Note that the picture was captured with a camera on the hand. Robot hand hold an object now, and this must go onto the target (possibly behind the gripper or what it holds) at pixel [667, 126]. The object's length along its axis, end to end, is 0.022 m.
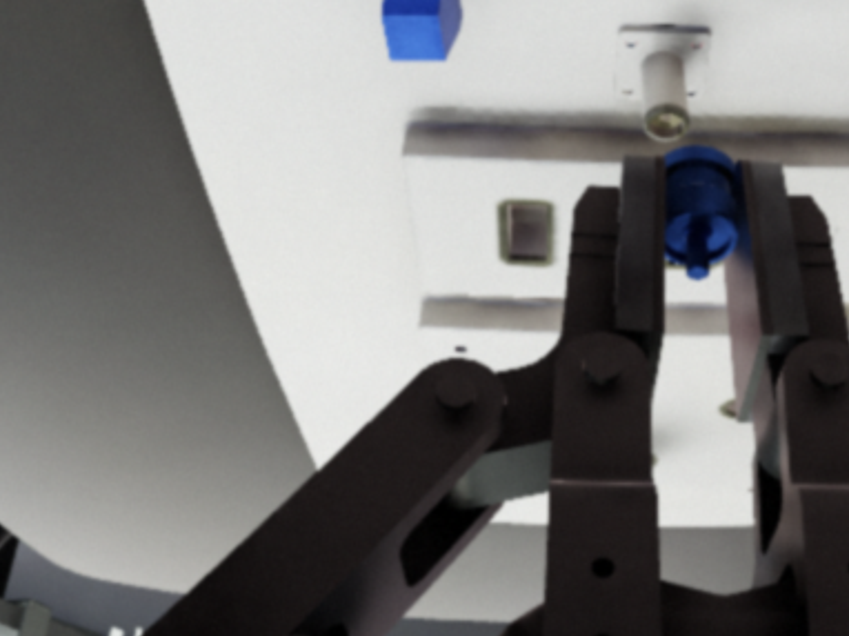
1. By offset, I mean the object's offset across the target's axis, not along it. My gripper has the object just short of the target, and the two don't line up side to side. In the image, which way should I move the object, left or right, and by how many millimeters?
Left, 4.3 mm
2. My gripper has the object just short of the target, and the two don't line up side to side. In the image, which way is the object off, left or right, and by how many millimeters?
Right, 4.3 mm
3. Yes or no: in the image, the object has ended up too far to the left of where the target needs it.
No
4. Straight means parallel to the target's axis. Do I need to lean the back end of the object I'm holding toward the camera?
No.
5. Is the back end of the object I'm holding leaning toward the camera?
Yes.
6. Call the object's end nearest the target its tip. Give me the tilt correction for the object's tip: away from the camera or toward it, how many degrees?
Toward the camera, 6°
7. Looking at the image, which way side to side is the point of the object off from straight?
Right
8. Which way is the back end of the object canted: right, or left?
It's canted left.
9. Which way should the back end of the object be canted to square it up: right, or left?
It should be canted right.
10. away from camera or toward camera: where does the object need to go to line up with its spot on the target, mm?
away from camera, 3.1 mm
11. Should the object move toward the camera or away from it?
away
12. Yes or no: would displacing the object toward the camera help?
No
